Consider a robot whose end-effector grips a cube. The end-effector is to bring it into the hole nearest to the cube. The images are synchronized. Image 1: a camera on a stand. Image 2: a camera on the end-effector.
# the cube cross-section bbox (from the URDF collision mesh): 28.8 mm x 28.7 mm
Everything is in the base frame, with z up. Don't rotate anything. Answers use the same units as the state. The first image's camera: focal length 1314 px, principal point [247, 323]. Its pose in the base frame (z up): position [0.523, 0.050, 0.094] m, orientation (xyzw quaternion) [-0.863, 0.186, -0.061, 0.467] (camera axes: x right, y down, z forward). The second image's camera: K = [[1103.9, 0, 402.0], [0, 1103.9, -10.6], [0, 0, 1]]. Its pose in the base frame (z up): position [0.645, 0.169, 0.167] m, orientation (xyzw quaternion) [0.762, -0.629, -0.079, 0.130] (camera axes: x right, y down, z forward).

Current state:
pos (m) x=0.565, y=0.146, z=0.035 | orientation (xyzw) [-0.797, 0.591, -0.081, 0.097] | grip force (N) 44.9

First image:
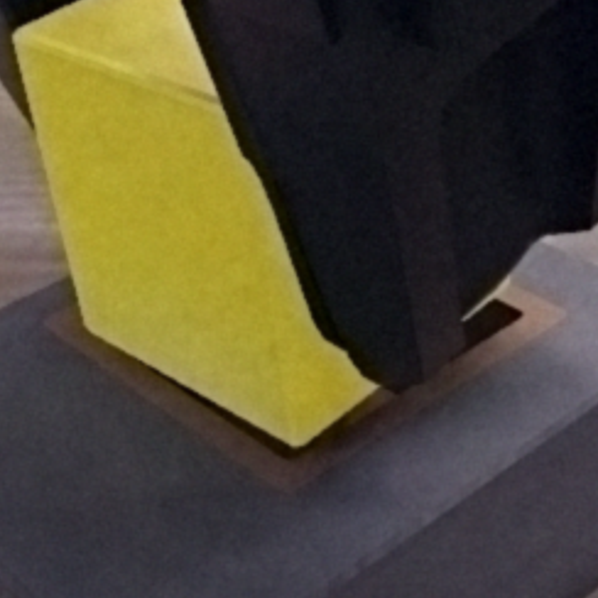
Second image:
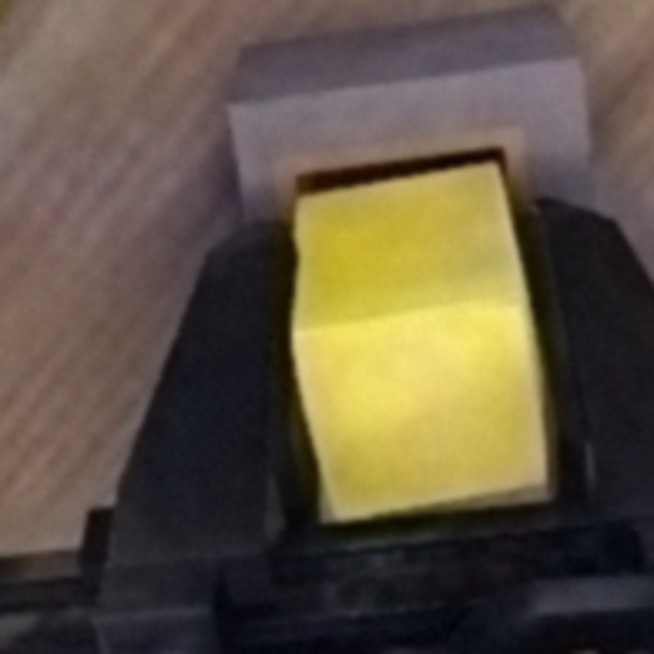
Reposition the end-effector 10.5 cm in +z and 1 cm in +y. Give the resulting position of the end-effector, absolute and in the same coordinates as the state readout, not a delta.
x=0.565, y=0.156, z=0.140

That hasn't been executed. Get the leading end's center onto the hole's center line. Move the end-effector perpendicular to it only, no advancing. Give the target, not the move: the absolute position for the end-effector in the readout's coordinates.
x=0.566, y=0.146, z=0.035
